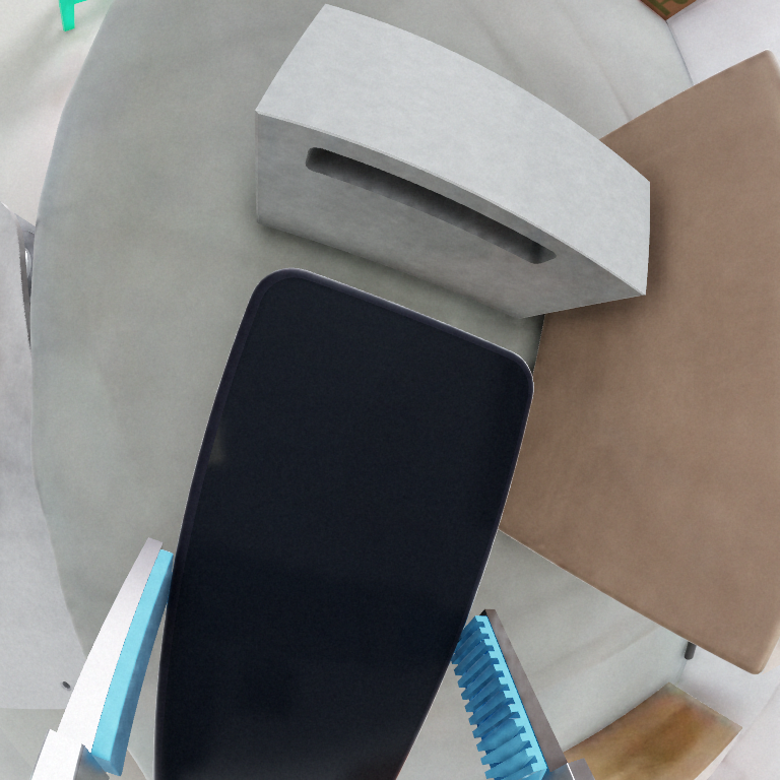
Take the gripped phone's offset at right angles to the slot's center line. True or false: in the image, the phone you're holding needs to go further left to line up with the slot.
True

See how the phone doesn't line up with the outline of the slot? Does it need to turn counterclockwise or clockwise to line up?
clockwise

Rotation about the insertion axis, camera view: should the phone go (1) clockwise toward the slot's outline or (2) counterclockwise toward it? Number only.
1

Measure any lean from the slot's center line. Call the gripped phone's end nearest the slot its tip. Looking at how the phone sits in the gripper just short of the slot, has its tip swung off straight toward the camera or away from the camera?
Its tip has swung 5° away from the camera.

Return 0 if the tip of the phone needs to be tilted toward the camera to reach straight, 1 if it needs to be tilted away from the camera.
0

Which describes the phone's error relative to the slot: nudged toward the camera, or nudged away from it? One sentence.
It's nudged toward the camera.
